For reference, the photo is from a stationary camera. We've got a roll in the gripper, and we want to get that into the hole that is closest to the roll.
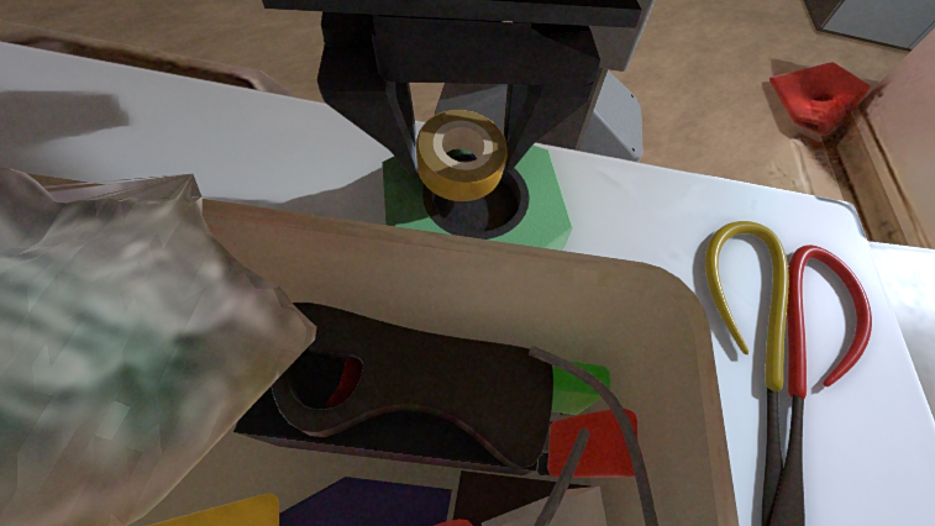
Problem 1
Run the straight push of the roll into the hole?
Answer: No. Tilt the roll's rear end 4 degrees left and 7 degrees farther from the camera, pivoting on its leading end. Shift the roll 9.2 mm right and 13.4 mm closer to the camera. Then guide it straight in.
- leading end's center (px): (460, 165)
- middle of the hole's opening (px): (477, 194)
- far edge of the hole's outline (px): (478, 160)
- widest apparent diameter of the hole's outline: 89 px
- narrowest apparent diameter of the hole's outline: 72 px
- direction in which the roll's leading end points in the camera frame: [-0.25, 0.43, 0.87]
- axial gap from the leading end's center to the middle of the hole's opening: 5.7 mm
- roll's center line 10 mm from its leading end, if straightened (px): (460, 152)
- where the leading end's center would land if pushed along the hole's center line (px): (460, 172)
